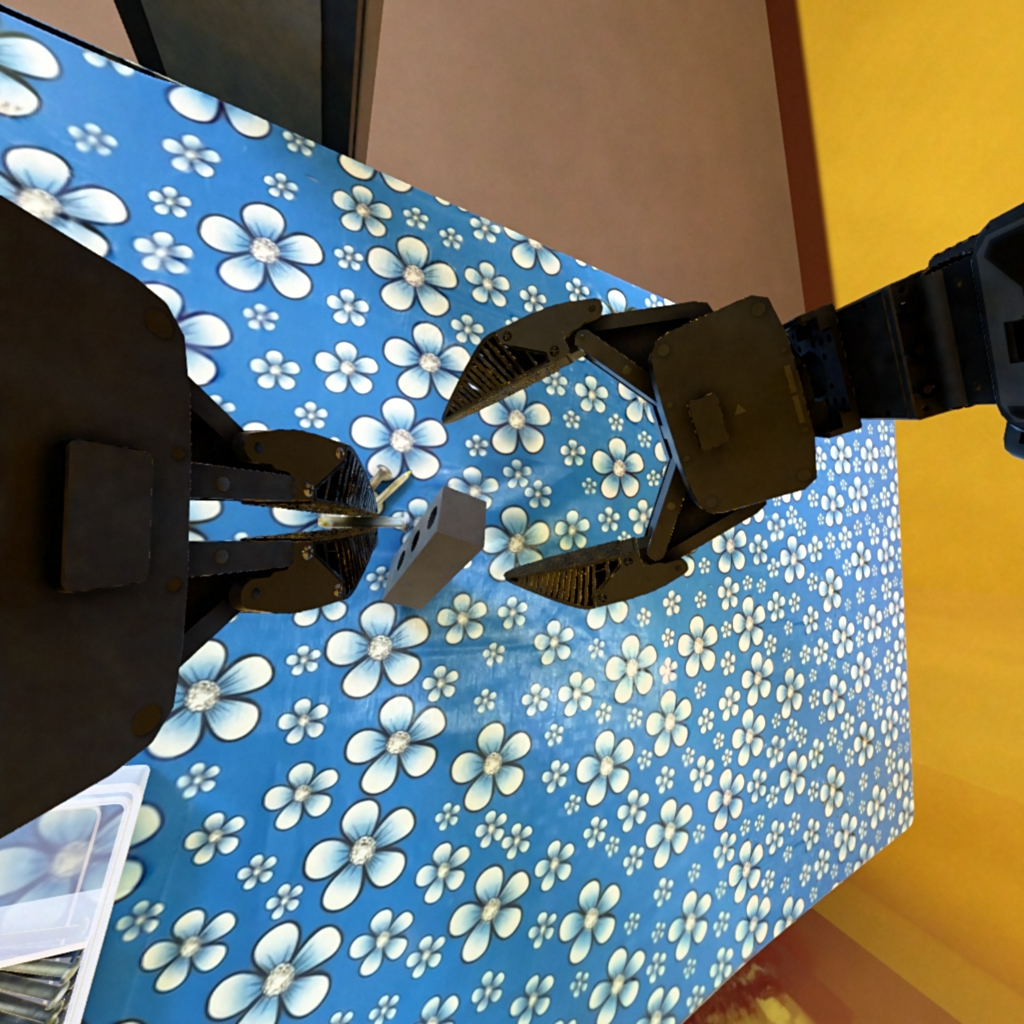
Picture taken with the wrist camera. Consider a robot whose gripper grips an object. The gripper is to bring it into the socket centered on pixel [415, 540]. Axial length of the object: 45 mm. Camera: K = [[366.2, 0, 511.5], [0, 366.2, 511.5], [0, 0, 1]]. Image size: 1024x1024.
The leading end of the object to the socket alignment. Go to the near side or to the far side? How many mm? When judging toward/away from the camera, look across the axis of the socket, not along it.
Can't tell exactly from this view: somewhere between 9.0 mm to the near side and 2.0 mm to the far side. I'd look again from closer, or from another side.

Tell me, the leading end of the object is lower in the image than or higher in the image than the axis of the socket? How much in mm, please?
higher, 8.9 mm

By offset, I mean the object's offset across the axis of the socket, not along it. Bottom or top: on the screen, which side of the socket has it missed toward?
top

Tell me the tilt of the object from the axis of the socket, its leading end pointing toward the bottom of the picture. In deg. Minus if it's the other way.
-18.4

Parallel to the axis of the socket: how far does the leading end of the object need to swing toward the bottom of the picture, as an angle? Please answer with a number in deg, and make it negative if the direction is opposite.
18.4

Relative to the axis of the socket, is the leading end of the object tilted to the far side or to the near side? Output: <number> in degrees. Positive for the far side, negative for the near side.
6.0

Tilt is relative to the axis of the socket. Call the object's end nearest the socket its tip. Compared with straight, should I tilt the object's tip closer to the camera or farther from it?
Closer to the camera.

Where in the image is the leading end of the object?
(409, 522)

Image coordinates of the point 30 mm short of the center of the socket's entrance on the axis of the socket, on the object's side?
(360, 523)

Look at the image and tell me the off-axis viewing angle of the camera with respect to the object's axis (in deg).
74.3 degrees

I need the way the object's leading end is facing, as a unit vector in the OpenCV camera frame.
[0.85, 0.01, 0.52]

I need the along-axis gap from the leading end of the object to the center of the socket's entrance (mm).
6.3 mm

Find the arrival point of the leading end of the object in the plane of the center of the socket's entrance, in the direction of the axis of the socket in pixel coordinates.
(419, 525)

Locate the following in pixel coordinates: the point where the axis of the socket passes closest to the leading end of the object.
(404, 537)

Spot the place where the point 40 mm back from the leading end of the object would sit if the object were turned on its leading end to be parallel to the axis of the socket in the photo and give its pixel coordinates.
(334, 497)

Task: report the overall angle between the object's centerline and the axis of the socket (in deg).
19.3 degrees

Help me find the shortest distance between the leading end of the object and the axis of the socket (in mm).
9.2 mm
